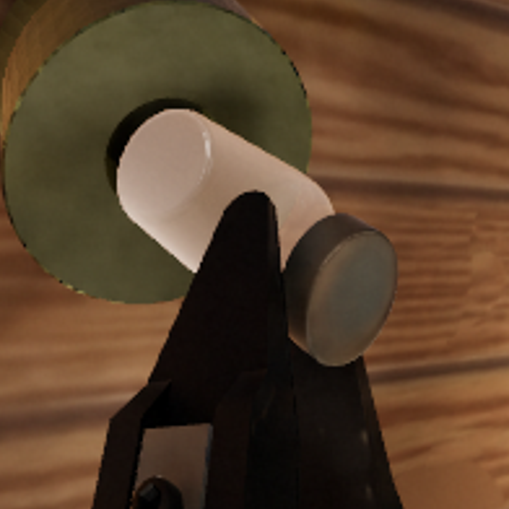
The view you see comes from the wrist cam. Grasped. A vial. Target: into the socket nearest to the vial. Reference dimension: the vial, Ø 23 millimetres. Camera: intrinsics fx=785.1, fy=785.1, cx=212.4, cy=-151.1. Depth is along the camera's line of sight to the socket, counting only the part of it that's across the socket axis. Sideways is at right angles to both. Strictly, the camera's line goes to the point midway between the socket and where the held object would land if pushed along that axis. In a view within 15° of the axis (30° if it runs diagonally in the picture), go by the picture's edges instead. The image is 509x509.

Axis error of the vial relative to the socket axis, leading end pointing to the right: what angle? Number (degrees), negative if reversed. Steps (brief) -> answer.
Leading end at (164, 163)
50 mm back along its center line: (347, 292)
If it were straight, that would be at (234, 339)
The difference has a component of 126.0 px to the right
At about 7.08 px/mm, that's 126.0 / 7.08 = 17.8 mm
Its back end leans asin(17.8 / 50) = 21° that way, so its leading end points to the left
=> -21
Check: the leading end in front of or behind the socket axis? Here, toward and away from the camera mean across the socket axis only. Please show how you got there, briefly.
Leading end at (164, 163), socket at (165, 155)
Gap along the axis ≈ 5.7 mm
Pushed straight in, it lands at (158, 150)
Its miss has a component of 7.5 px toward the viewer
Scale that way ≈ 4.46 px/mm
Offset = 7.5 / 4.46 = 1.7 mm
=> in front
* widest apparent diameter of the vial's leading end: 122 px
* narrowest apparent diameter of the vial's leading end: 87 px
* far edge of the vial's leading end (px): (180, 209)
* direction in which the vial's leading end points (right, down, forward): [-0.59, -0.06, 0.80]
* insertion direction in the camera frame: [-0.25, -0.10, 0.96]
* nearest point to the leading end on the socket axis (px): (170, 169)
